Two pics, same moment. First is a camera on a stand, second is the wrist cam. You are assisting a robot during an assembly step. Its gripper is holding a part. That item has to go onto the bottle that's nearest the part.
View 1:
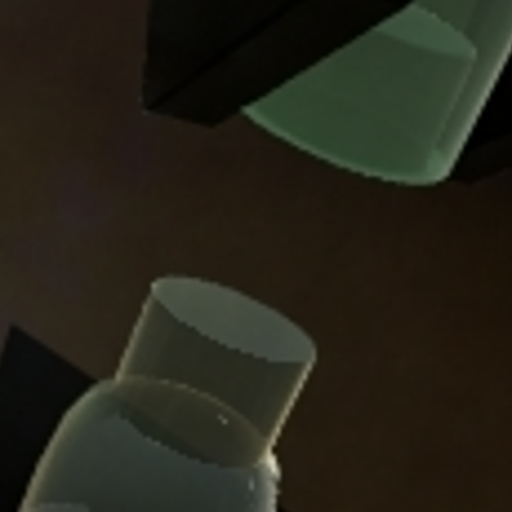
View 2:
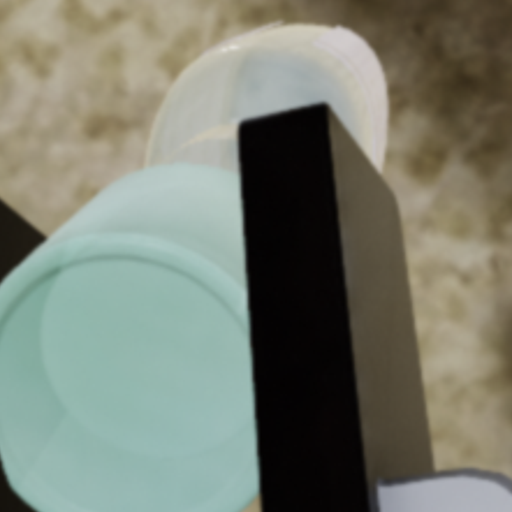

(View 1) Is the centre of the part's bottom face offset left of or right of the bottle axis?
Right

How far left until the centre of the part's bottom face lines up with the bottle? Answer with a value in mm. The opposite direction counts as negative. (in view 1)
1.3

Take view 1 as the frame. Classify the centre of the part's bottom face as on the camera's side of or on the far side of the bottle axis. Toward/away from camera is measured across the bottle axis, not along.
Camera's side

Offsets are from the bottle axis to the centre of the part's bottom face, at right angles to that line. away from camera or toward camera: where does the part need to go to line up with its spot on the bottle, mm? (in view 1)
away from camera, 1.1 mm

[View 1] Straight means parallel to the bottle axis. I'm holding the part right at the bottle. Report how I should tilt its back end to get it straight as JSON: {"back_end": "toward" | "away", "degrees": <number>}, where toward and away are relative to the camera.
{"back_end": "away", "degrees": 7.7}
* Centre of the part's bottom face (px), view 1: (335, 126)
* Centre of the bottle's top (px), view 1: (235, 318)
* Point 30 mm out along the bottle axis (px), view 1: (354, 51)
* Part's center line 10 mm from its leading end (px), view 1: (376, 29)
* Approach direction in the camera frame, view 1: [-0.40, 0.83, 0.39]
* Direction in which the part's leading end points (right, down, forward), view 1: [-0.36, 0.78, 0.51]
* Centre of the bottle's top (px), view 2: (221, 227)
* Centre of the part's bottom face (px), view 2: (191, 294)
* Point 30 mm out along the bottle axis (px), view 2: (163, 299)
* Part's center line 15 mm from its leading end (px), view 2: (145, 364)
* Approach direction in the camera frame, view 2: [0.07, -0.03, 1.00]
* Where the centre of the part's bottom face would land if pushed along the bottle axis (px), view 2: (231, 240)
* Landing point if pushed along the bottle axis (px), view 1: (245, 326)
